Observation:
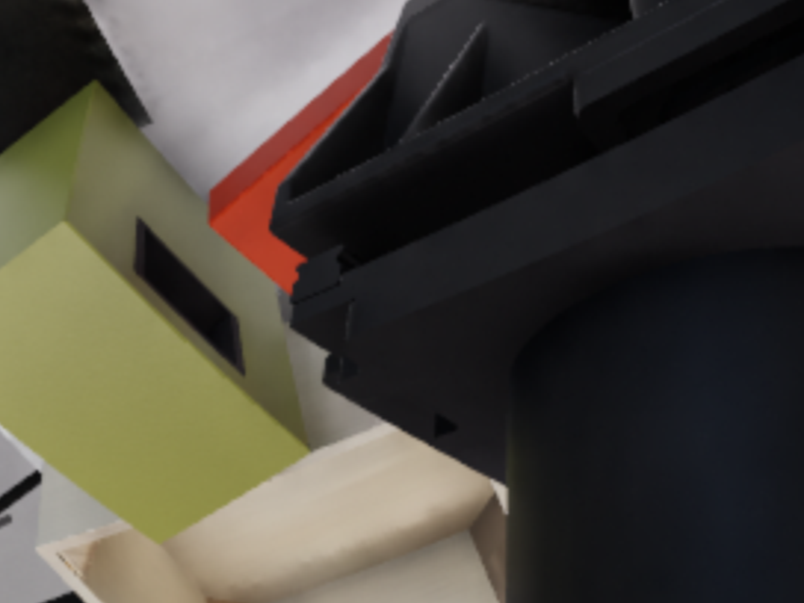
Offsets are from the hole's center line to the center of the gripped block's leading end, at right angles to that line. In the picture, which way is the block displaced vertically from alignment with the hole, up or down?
Up

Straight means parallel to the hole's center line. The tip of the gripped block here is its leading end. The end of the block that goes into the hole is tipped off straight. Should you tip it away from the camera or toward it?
toward

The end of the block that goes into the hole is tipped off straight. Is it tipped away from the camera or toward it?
away

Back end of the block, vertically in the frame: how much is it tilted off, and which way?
5°, up

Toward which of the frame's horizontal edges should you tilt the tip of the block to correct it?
Toward the top edge

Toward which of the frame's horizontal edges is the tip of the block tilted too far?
Toward the bottom edge
